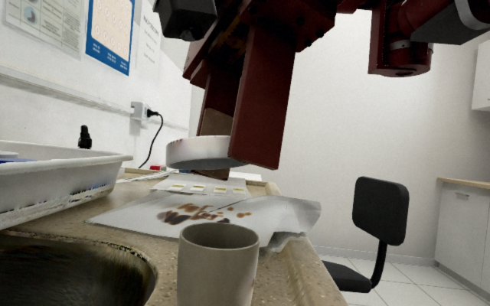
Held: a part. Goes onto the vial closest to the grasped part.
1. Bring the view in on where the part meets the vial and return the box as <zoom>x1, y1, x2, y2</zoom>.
<zoom>120, 70, 350, 300</zoom>
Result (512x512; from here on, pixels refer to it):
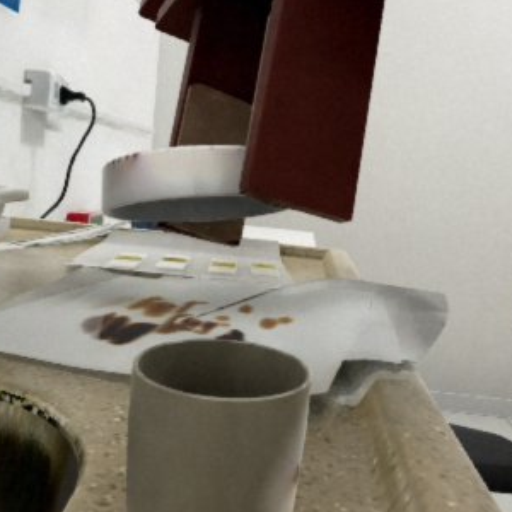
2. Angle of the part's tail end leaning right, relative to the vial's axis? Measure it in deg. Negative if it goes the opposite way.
-8
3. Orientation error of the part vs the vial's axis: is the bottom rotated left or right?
right
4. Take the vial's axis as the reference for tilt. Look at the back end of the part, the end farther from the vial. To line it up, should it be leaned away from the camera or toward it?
Toward it
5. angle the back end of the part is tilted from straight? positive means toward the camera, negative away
-12°
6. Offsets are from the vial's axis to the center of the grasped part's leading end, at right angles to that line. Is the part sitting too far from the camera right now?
Yes
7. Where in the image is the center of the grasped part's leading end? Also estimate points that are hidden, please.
(202, 210)
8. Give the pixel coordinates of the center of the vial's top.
(223, 364)
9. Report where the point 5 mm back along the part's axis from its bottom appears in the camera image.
(201, 188)
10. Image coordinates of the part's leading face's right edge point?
(297, 205)
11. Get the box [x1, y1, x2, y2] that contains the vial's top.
[133, 337, 311, 399]
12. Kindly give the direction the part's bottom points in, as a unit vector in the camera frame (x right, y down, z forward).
[0.06, 0.98, -0.17]
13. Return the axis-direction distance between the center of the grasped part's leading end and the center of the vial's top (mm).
33.0
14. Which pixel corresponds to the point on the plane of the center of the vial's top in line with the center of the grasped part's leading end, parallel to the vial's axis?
(188, 358)
